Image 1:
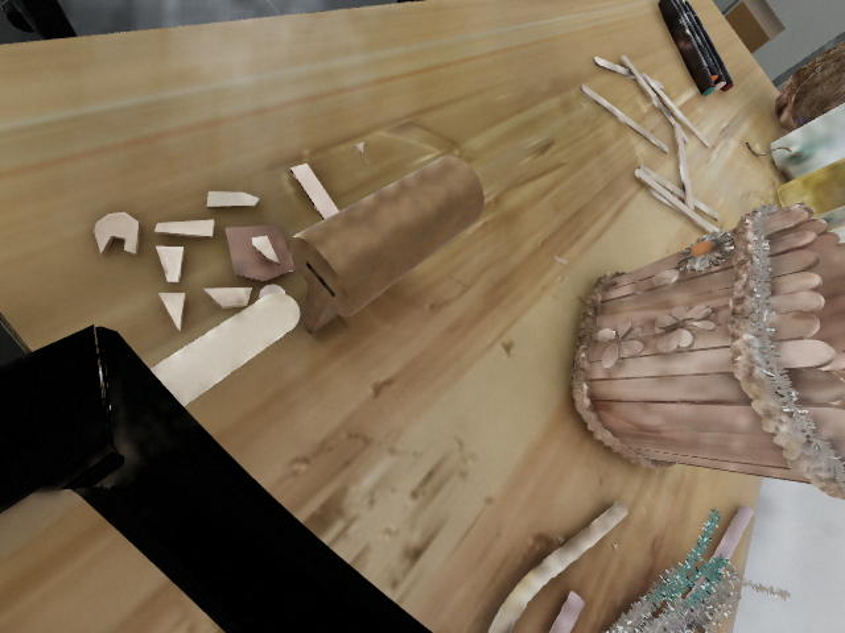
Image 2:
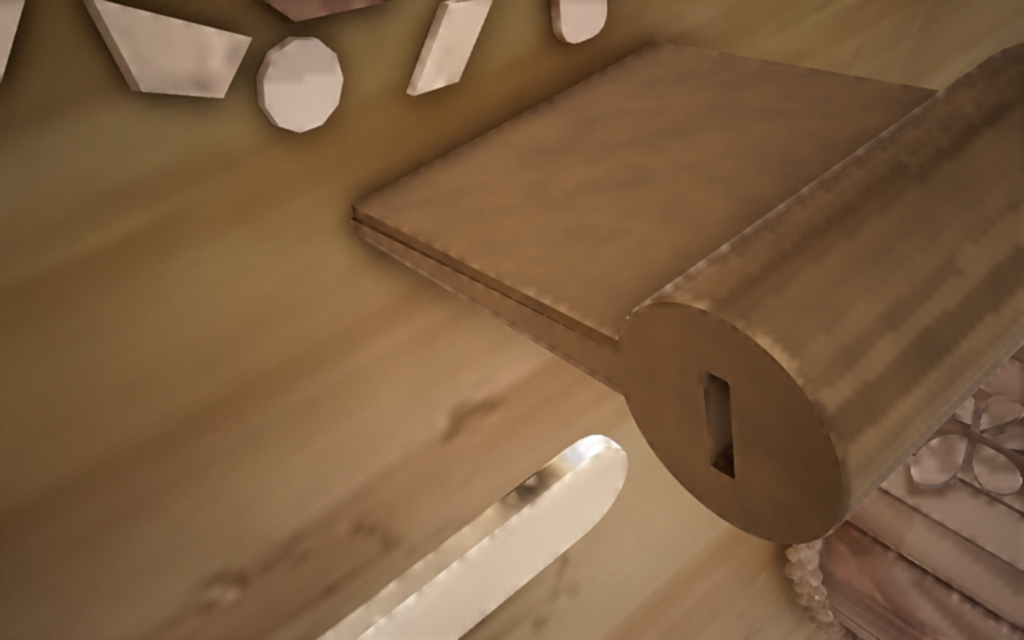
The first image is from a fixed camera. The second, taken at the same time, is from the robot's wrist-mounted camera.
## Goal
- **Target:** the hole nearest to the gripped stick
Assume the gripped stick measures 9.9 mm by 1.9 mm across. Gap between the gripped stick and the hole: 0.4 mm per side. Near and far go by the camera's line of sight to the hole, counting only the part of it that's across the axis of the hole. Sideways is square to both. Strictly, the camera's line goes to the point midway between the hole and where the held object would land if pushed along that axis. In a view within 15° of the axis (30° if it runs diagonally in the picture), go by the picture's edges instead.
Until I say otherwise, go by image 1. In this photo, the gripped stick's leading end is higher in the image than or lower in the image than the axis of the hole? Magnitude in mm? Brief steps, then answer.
Leading end at [295, 301], hole at [320, 279]
Gap along the axis ≈ 7.4 mm
Pushed straight in, it lands at [319, 286]
Its miss has a component of 5.1 px toward the bottom of the picture
Scale that way ≈ 4.1 px/mm
Offset = 5.1 / 4.1 = 1.2 mm
Answer: 1.2 mm lower
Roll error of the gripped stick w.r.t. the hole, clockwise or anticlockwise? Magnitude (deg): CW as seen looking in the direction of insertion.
10 degrees clockwise
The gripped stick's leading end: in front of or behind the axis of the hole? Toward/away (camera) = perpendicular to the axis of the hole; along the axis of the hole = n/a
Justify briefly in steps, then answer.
Image 1: leading end at [295, 301], hole at [320, 279]
Image 2: leading end at [620, 457], hole at [719, 426]
Let g be the gap along the axis, d the offset away from image 1's camera, and s the offset downward in image 1
s ≈ 1.2 mm
In image 1 it looks 8.1 mm out along the axis: 0.95 g + 0.31 d = 8.1
In image 2 it looks -3.0 mm across the axis (down is positive): -0.93 d + 0.36 s = -3.0
Solving: g = 7.3 mm, d = 3.7 mm
Answer: Behind
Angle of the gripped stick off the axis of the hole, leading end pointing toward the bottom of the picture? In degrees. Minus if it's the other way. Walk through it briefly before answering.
Leading end at [295, 301]
20 mm back along its center line: [217, 354]
If it were straight, that would be at [216, 353]
The difference has a component of 1.1 px toward the bottom of the picture
At about 4.82 px/mm, that's 1.1 / 4.82 = 0.2 mm
Its back end leans asin(0.2 / 20) = 1° that way, so its leading end points toward the top of the picture
Answer: -1
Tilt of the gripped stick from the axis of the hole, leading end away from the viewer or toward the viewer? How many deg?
1 degree toward
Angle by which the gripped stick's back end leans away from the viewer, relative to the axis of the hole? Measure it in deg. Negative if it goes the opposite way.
1
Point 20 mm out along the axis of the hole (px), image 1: [245, 327]
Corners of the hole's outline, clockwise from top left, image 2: [702, 368], [729, 382], [735, 480], [709, 465]
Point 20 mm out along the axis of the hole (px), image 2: [535, 578]
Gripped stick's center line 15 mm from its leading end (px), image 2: [476, 572]
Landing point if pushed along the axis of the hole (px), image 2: [682, 408]
